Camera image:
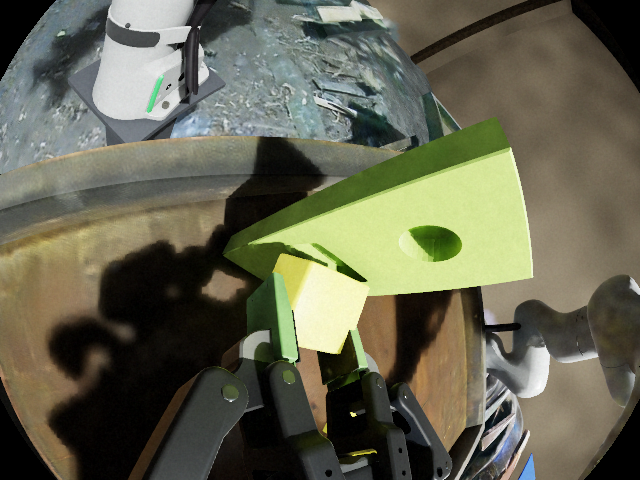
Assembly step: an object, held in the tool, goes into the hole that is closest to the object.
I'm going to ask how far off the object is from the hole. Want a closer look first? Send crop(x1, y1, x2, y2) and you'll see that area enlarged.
crop(220, 170, 420, 370)
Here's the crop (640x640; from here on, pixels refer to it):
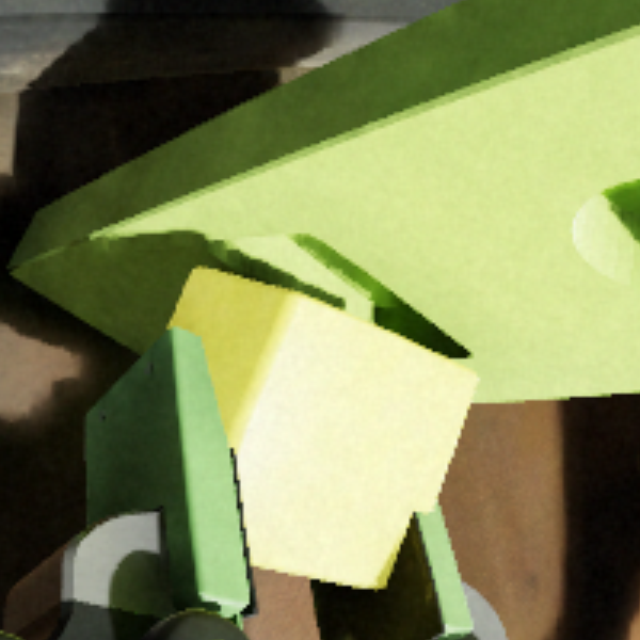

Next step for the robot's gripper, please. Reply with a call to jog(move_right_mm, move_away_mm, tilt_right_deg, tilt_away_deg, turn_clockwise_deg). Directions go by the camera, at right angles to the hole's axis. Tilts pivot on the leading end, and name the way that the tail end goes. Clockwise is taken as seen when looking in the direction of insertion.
jog(-0.9, 6.6, 1, -17, 0)
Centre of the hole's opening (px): (339, 303)
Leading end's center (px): (341, 319)
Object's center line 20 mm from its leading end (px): (292, 457)
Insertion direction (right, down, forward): [0.29, -0.82, 0.49]
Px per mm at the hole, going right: 6.8
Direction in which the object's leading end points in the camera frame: [0.33, -0.92, 0.21]
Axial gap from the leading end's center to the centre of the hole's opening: 5 mm
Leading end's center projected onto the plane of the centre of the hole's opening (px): (351, 286)
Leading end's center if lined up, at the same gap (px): (329, 334)
